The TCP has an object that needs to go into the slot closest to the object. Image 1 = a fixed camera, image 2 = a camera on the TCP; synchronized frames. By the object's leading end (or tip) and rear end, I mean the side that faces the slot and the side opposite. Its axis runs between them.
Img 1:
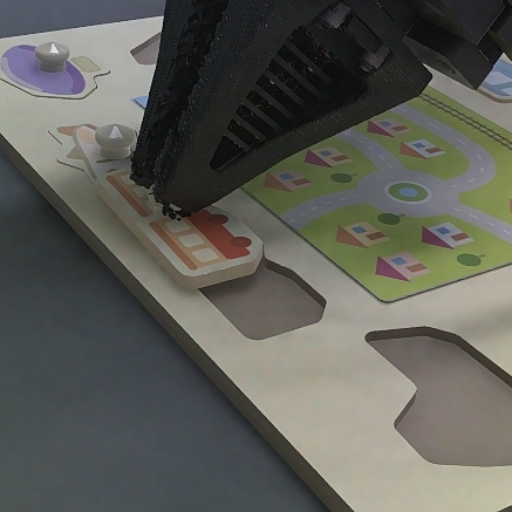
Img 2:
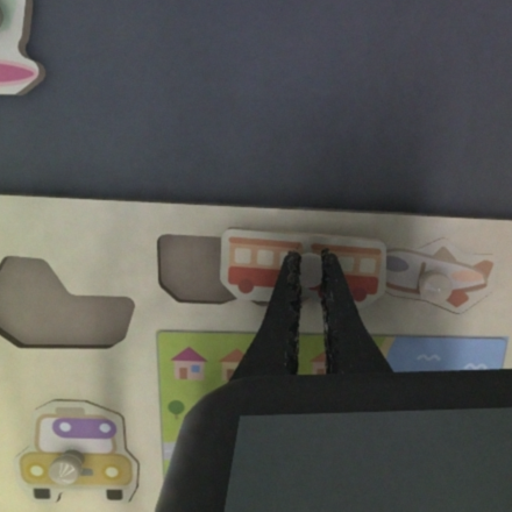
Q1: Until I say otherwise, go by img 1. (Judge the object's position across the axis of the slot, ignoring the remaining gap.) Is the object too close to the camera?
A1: No.
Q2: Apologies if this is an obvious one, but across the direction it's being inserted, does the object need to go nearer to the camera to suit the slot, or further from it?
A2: nearer
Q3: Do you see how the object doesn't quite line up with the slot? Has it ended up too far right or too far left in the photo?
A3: It's ended up too far left.
